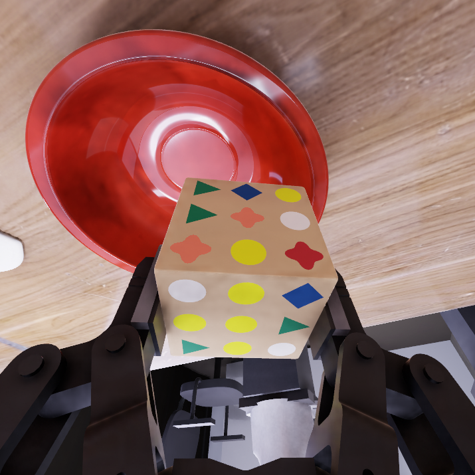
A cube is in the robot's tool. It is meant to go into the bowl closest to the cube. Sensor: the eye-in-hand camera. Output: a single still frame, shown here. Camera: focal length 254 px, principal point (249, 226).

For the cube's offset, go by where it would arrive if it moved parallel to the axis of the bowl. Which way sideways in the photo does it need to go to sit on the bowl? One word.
left

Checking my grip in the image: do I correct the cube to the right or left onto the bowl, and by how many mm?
Left, 31.8 mm

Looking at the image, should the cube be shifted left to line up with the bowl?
Yes

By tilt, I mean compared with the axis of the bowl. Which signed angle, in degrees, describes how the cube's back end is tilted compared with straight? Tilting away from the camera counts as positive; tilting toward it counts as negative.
-3°

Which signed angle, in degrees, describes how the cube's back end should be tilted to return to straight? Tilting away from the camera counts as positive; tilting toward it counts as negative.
+3°
